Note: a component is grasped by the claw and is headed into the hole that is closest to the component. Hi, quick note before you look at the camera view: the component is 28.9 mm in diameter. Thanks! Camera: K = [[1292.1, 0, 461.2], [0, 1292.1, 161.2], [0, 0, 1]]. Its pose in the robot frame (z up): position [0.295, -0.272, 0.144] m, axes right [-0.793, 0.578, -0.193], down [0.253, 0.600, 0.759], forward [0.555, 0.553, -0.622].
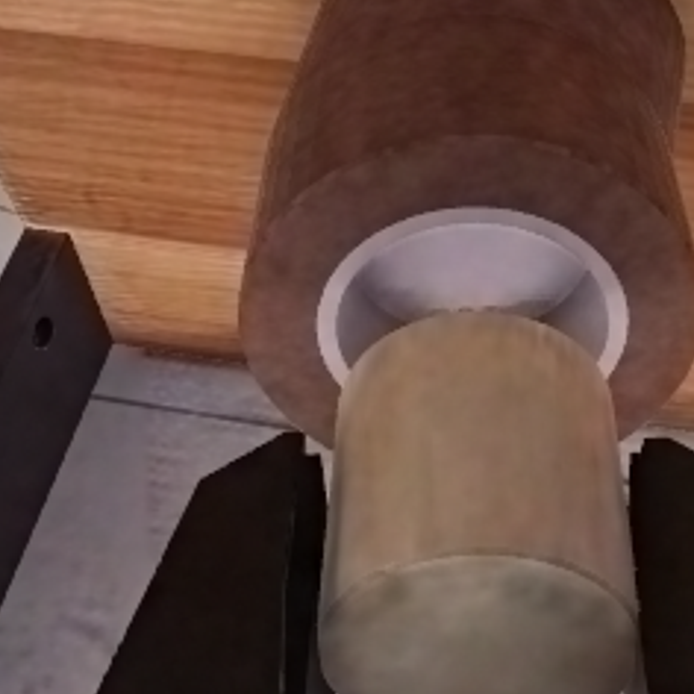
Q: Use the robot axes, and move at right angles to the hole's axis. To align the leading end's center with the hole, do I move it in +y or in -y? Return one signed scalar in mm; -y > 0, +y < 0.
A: -9.1
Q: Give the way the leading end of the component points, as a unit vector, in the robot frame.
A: [0.31, 0.10, -0.94]
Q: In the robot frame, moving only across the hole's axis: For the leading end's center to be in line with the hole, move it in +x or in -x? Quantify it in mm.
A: +x, 5.5 mm
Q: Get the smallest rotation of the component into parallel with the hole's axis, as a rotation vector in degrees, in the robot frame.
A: [0, -1, 0]
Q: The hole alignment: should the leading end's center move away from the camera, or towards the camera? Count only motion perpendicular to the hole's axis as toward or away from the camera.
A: away
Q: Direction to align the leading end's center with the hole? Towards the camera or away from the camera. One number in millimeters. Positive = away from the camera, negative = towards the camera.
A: 10.9
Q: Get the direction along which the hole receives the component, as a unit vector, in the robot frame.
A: [0.32, 0.09, -0.94]
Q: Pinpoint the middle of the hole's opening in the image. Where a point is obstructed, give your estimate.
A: [472, 330]
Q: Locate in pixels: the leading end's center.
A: [475, 408]
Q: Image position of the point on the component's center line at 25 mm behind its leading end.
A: [479, 611]
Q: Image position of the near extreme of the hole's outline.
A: [468, 223]
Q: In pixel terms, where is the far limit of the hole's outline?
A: [476, 426]
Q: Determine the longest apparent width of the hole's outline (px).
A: 273 px
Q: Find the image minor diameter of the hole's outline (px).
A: 202 px
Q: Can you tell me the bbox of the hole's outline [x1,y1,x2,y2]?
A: [336, 223, 609, 426]
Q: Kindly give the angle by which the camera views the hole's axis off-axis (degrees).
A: 43°
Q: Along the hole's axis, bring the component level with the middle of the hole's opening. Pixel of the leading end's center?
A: [469, 264]
